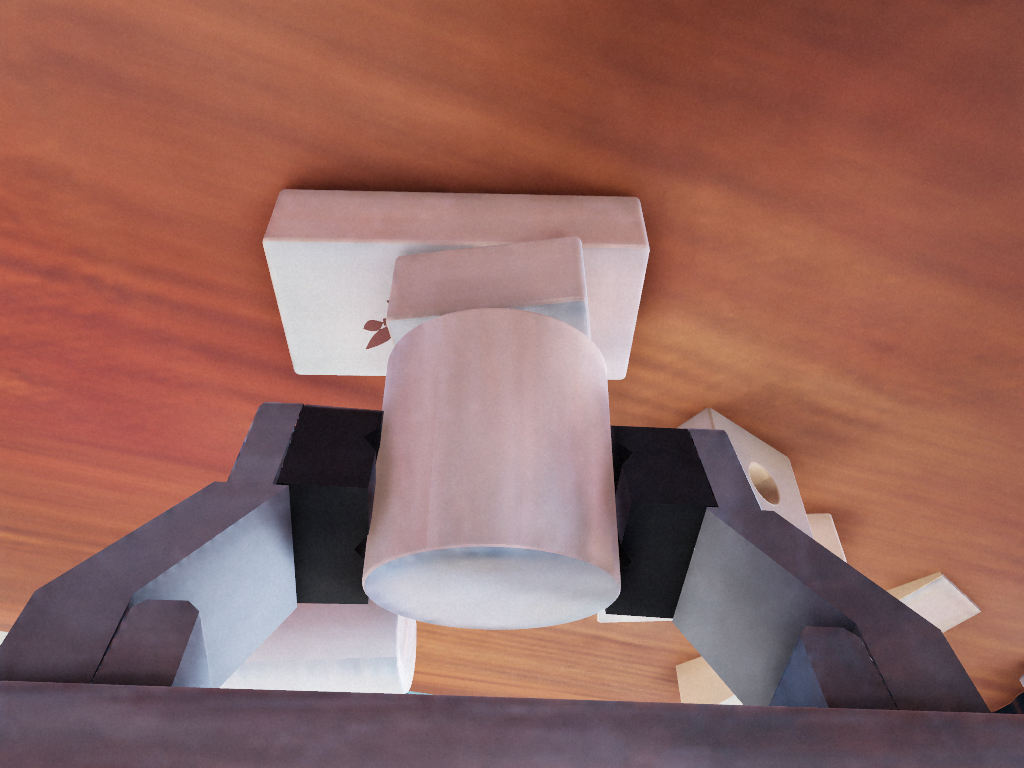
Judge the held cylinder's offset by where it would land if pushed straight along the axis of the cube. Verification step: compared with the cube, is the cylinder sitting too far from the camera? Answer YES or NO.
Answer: NO
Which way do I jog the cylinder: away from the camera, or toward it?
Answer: away
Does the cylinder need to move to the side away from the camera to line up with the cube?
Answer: Yes
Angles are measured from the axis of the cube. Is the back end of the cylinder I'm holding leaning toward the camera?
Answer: No.
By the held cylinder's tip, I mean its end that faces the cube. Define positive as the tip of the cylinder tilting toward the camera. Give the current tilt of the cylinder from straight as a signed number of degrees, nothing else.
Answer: 10
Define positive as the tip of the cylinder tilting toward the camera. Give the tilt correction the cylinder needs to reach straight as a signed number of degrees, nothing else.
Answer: -10
